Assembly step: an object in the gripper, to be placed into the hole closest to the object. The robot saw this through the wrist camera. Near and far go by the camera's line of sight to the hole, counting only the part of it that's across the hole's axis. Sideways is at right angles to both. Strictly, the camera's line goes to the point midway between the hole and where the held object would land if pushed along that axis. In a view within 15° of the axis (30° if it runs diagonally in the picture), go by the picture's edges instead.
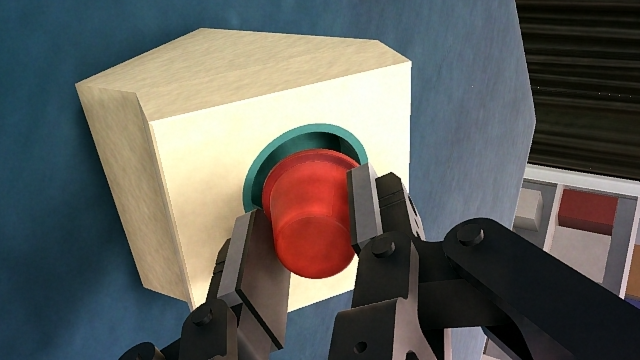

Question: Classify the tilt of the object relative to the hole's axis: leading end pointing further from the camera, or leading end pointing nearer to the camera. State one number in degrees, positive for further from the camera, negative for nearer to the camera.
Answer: 14
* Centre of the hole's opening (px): [308, 186]
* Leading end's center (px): [317, 197]
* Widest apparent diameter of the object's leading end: 110 px
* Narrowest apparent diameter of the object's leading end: 94 px
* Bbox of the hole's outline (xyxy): [251, 131, 361, 235]
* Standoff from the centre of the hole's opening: 8 mm
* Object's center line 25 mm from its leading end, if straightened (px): [354, 243]
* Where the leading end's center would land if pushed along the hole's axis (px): [307, 184]
